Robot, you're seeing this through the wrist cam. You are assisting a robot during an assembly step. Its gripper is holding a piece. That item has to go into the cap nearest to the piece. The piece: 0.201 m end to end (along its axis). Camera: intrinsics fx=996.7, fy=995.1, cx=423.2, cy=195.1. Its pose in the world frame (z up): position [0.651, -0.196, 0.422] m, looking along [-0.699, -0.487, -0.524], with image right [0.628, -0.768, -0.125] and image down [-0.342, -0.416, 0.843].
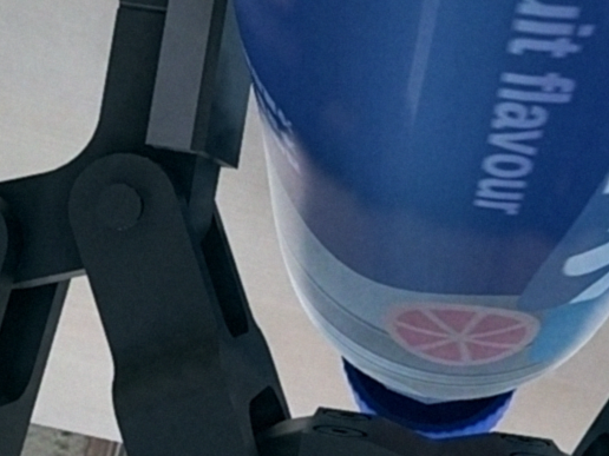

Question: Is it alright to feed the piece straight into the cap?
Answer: No. Tilt the piece's rear end 3 deg to the left, pivoting on its leading end. Move the piece 3.0 mm toward the viewer. Then guide it straight in.
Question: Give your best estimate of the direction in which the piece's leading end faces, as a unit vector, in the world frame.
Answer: [-0.81, -0.58, -0.05]
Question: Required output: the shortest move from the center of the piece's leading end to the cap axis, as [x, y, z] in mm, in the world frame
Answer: [0.0, -0.1, 3.0]
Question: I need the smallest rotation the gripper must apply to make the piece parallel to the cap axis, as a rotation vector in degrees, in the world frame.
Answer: [-1, 1, 3]
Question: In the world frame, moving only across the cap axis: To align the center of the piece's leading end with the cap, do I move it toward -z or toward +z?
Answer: +z
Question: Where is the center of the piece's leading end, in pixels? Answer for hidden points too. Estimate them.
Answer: (435, 325)
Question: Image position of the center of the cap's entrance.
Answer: (434, 342)
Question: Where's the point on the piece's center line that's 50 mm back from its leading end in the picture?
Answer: (456, 221)
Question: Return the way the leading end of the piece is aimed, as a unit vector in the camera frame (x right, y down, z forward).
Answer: [-0.06, 0.48, 0.88]
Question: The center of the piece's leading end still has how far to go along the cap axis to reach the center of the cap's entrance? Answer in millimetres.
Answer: 2.8 mm
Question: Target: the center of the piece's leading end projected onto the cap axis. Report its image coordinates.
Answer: (434, 338)
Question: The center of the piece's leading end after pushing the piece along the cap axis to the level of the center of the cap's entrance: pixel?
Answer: (435, 330)
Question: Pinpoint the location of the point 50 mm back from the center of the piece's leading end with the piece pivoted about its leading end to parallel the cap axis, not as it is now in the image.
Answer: (440, 214)
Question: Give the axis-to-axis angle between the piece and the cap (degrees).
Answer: 3 deg
